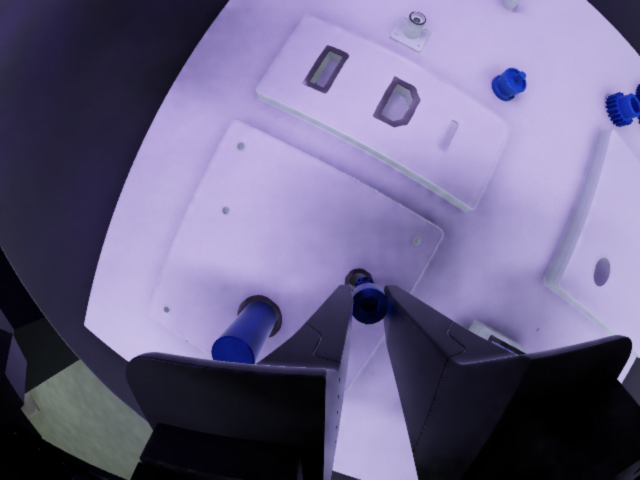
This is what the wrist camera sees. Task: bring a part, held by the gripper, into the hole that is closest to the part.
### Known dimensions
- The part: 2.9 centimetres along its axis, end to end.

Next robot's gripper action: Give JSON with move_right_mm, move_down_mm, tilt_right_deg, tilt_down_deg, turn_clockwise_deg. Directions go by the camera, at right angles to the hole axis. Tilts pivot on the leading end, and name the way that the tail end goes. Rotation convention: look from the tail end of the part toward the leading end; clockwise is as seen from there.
{"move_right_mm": -2.0, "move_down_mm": 0.6, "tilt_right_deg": 3, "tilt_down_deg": 0, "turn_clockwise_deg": 0}
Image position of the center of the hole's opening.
(358, 282)
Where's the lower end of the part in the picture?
(365, 285)
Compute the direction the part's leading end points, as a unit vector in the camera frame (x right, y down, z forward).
[0.10, -0.10, 0.99]
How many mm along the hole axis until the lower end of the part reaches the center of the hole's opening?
Hard to tell when looking along the axis: roughly 4 to 19 mm. A look from the side would settle it.
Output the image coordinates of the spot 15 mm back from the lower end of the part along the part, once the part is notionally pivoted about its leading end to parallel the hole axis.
(368, 295)
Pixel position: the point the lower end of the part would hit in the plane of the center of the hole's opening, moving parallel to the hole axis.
(363, 281)
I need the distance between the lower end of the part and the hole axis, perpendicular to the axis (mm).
2.1
